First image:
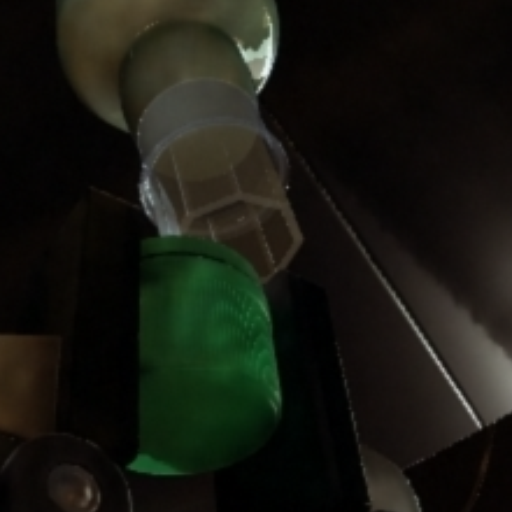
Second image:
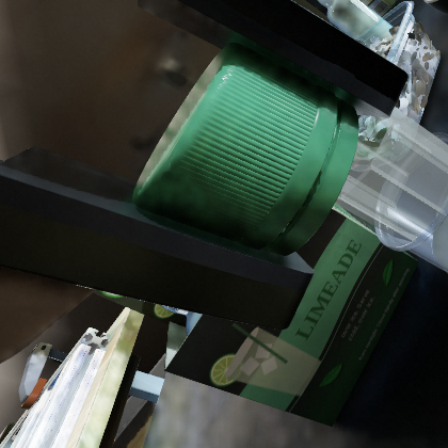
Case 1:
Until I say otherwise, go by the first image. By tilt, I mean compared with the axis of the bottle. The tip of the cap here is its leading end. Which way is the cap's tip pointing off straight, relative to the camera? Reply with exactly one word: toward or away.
away

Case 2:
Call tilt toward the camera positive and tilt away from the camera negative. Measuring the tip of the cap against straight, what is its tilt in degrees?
-2°

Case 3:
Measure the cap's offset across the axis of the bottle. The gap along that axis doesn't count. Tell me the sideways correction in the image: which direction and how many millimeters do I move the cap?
Right, 10 mm

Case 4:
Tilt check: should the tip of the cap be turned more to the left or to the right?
left

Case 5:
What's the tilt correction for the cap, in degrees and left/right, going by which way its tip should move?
6° left
